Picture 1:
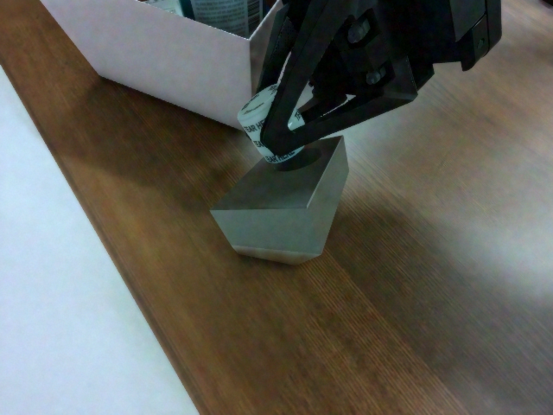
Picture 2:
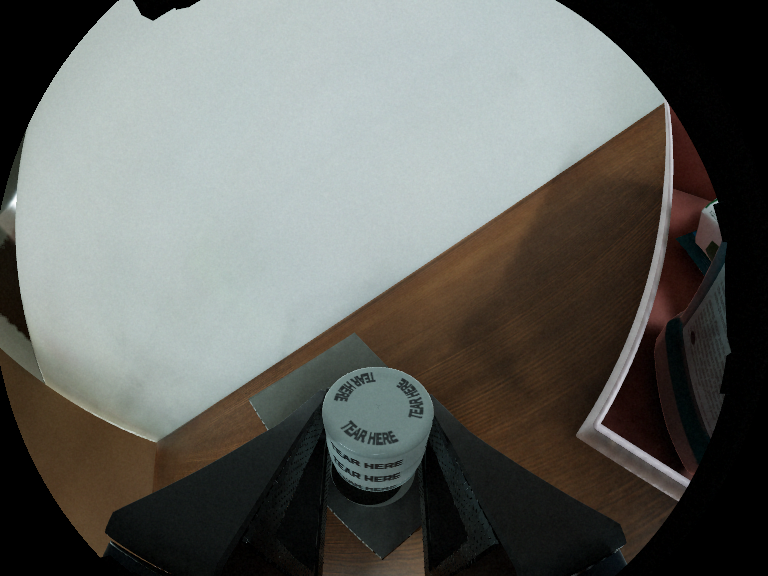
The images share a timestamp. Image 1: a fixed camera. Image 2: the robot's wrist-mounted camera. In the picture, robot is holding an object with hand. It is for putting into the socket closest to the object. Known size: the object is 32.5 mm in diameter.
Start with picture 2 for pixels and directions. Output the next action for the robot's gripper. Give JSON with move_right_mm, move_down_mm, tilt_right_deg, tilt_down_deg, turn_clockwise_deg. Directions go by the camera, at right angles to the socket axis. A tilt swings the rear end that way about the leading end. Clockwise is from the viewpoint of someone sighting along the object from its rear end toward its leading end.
{"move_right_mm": 0.2, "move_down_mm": 4.4, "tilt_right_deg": 6, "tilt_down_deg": 15, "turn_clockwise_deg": 0}
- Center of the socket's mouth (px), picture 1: [297, 159]
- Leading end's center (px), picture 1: [287, 146]
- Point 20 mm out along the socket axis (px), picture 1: [288, 129]
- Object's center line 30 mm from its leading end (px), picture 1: [261, 104]
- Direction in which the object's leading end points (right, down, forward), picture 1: [0.51, 0.60, 0.61]
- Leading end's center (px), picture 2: [376, 452]
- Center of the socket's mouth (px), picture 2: [373, 466]
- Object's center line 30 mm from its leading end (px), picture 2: [378, 410]
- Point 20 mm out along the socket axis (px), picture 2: [380, 461]
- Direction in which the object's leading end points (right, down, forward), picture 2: [-0.04, 0.86, 0.51]
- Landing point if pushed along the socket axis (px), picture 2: [373, 456]
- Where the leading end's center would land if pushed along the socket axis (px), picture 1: [291, 161]
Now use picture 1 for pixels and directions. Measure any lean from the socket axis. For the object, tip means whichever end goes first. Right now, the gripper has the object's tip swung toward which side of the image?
Right
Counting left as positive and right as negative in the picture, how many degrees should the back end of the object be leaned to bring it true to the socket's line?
-12°
